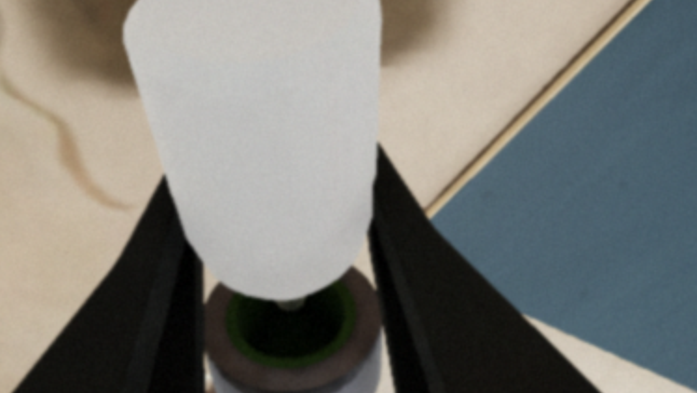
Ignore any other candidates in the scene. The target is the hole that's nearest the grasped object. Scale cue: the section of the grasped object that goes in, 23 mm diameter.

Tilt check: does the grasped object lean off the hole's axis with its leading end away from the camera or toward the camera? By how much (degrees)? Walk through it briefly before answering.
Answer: Leading end at (290, 298)
50 mm back along its center line: (270, 150)
If it were straight, that would be at (270, 129)
The difference has a component of 19.1 px toward the camera
At about 3.0 px/mm, that's 19.1 / 3.0 = 6.4 mm
Its tail end leans asin(6.4 / 50) = 7° that way, so its leading end points away from the camera
Answer: away, 7 degrees

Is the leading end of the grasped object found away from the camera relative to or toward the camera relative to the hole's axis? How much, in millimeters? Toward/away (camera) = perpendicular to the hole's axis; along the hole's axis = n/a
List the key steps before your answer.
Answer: Leading end at (290, 298), hole at (290, 312)
Gap along the axis ≈ 0.5 mm
Pushed straight in, it lands at (290, 299)
Its miss has a component of 13.2 px away from the camera
Scale that way ≈ 3.17 px/mm
Offset = 13.2 / 3.17 = 4.2 mm
Answer: away, 4.2 mm
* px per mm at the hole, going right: 4.2
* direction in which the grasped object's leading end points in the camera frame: [0.06, 0.67, 0.74]
